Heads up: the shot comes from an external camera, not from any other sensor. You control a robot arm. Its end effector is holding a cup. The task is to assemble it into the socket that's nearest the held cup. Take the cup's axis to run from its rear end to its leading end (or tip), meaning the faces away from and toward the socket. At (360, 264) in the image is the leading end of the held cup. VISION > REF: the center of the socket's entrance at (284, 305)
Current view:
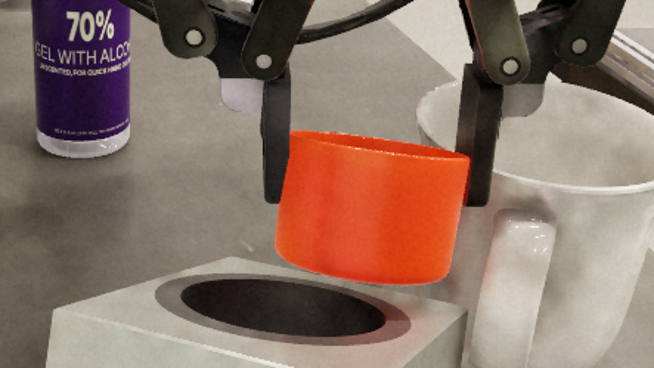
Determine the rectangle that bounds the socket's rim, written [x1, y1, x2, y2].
[180, 279, 385, 336]
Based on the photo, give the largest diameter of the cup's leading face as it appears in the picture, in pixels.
172
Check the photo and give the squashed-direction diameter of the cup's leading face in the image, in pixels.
35
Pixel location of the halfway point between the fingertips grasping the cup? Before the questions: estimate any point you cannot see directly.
(372, 200)
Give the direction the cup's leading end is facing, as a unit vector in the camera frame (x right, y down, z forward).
[-0.14, 0.99, 0.02]
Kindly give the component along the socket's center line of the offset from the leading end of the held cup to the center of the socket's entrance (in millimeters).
10.8
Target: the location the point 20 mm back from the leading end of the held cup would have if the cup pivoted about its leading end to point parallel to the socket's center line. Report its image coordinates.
(370, 196)
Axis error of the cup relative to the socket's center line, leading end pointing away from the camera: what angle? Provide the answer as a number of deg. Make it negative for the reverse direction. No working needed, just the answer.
0
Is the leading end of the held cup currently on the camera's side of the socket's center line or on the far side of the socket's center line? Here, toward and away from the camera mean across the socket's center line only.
Far side
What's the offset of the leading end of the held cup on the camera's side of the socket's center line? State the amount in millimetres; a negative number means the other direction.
-14.7
